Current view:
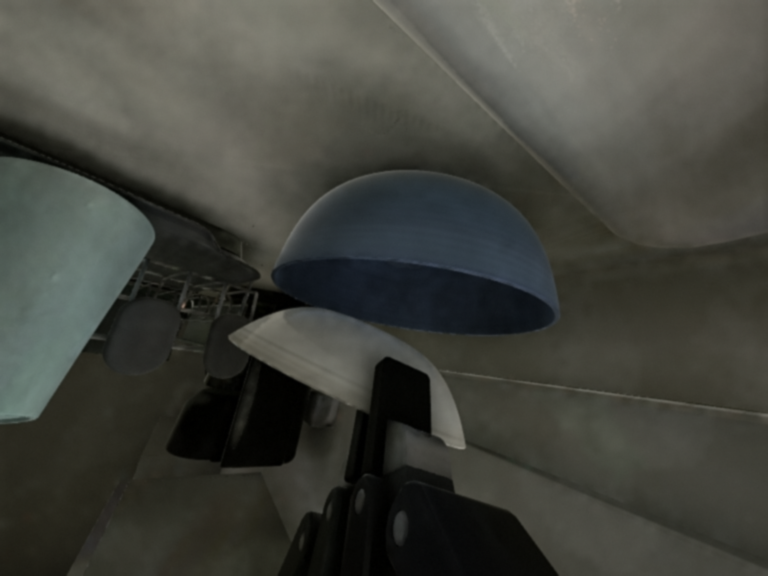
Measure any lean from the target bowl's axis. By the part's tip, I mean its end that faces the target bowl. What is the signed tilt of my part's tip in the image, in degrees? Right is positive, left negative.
14°
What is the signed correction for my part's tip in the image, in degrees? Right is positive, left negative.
-14°
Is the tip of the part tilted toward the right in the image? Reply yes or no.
yes
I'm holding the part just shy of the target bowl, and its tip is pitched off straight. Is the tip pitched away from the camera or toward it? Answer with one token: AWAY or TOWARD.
AWAY
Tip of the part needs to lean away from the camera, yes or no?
No
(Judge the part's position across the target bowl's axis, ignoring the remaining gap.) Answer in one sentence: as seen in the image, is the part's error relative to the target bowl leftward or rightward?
Its error is leftward.
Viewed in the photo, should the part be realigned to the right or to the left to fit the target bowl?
Right
